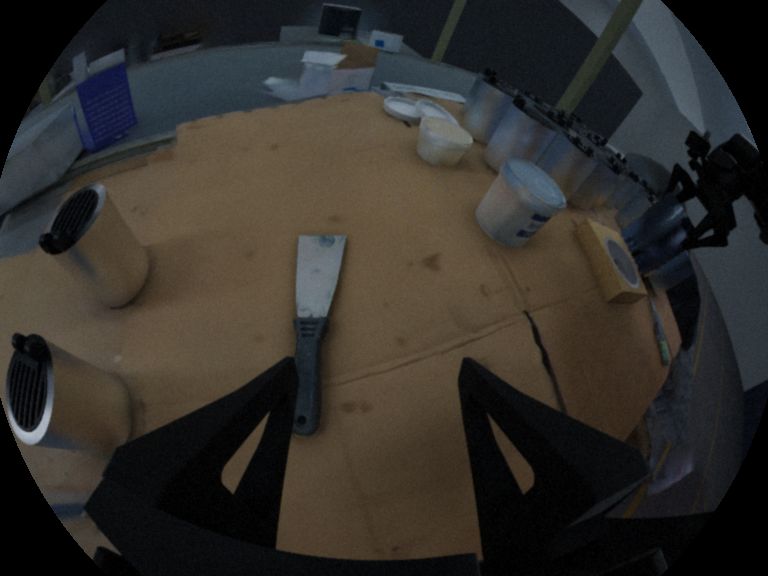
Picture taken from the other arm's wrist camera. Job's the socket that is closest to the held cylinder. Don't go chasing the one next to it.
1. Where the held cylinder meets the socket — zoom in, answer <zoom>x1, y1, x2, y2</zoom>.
<zoom>550, 170, 680, 300</zoom>
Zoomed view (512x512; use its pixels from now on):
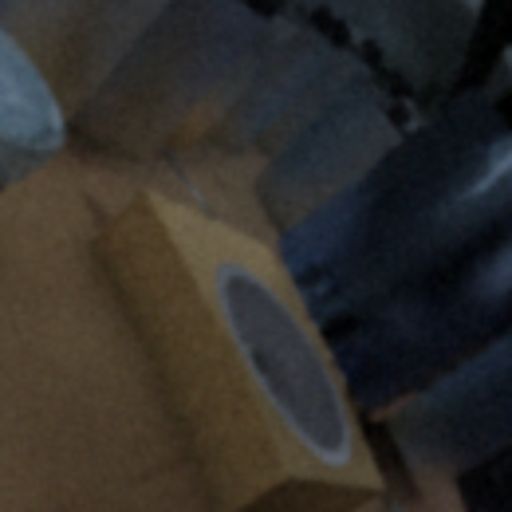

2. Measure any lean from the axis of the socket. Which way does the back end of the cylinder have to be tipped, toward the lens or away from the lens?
Toward the lens

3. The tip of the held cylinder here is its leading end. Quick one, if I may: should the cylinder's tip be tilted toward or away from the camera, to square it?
Away

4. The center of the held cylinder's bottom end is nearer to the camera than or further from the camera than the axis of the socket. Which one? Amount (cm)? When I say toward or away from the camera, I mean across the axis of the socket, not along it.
Can't tell exactly from this view: somewhere between 1.50 cm nearer and 0.90 cm further. I'd look again from closer, or from another side.

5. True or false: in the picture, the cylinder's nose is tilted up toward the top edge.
True

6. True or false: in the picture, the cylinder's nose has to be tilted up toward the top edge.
False
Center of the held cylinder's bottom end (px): x=329, y=328
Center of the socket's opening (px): x=287, y=360
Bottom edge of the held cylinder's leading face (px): x=377, y=421
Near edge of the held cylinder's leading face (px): x=321, y=337
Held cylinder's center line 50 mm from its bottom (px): x=423, y=262
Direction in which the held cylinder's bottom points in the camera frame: [-0.41, 0.45, 0.79]
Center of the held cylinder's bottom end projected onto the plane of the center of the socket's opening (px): x=285, y=364
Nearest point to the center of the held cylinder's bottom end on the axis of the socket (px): x=331, y=324
